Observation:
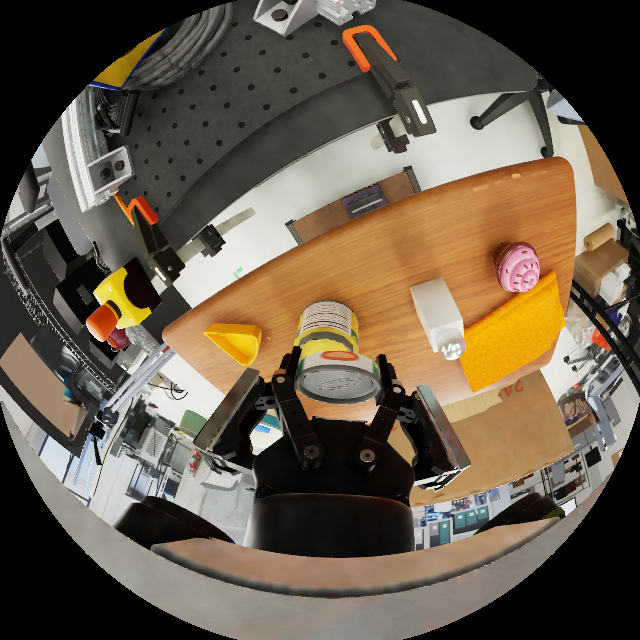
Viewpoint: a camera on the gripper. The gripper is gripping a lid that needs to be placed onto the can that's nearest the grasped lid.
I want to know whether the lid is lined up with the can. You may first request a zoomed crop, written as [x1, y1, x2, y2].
[230, 280, 410, 460]
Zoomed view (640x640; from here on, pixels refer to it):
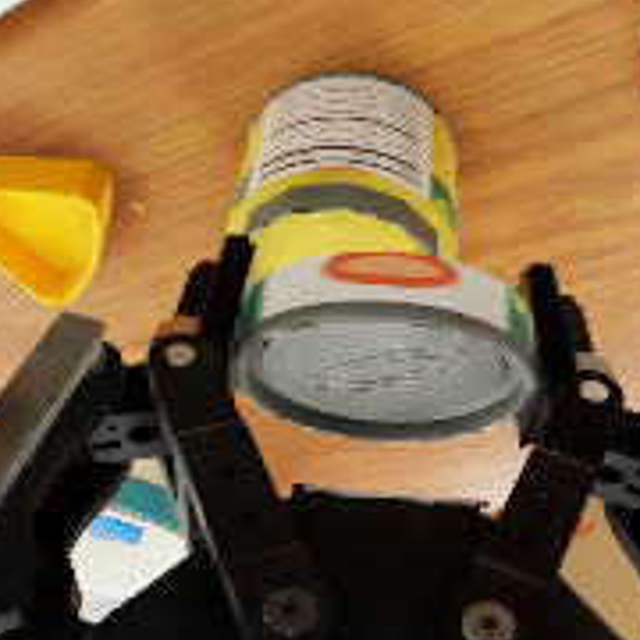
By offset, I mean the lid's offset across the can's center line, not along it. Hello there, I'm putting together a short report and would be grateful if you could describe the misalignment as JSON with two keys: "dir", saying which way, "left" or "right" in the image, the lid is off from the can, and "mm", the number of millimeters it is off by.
{"dir": "right", "mm": 12.7}
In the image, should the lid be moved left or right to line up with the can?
Left
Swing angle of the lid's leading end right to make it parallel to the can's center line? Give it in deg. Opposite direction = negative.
0
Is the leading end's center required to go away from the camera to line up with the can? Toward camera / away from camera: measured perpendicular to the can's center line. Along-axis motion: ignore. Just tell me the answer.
yes
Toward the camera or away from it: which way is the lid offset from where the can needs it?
Toward
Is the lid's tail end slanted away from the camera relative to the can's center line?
yes
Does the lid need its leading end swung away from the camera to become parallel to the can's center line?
yes
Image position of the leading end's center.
[386, 331]
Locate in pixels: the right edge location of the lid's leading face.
[529, 341]
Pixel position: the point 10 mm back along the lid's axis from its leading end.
[383, 373]
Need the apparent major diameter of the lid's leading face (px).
291 px
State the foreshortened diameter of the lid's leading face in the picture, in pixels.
137 px
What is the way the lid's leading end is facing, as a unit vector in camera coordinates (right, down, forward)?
[0.11, -0.75, 0.65]
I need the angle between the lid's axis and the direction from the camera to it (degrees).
62°
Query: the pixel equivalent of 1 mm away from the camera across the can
2.5
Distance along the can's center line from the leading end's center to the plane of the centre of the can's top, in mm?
31.6 mm
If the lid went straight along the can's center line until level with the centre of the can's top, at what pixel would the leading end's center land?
[392, 226]
